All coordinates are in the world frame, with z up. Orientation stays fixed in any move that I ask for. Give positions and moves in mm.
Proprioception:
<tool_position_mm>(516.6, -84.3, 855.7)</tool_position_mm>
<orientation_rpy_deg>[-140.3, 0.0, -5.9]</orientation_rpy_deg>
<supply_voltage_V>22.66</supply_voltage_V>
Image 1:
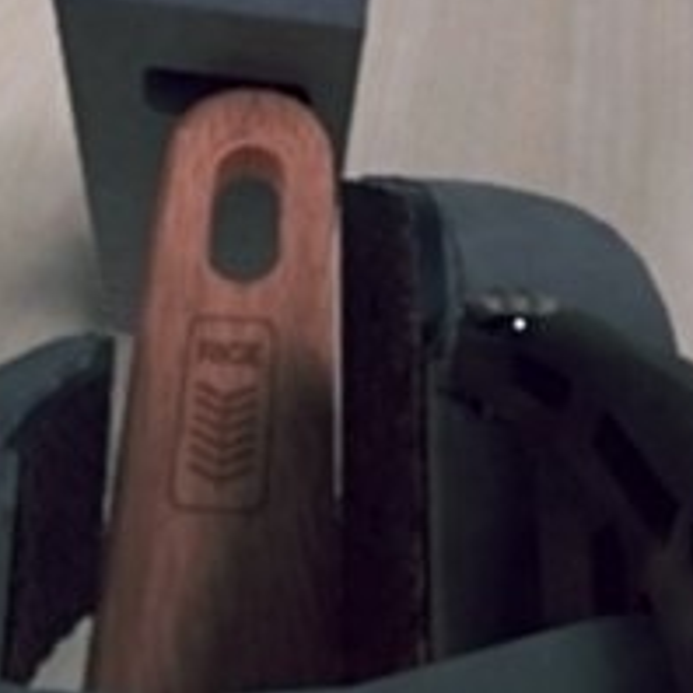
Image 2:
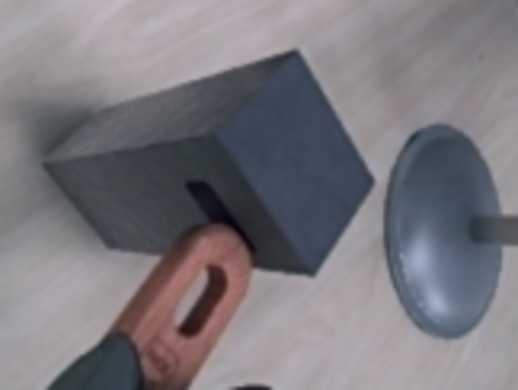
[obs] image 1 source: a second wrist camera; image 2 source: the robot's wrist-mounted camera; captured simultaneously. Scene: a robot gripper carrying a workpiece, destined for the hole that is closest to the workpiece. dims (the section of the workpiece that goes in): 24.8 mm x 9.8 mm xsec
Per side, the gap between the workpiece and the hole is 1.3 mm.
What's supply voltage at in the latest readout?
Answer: 22.66 V
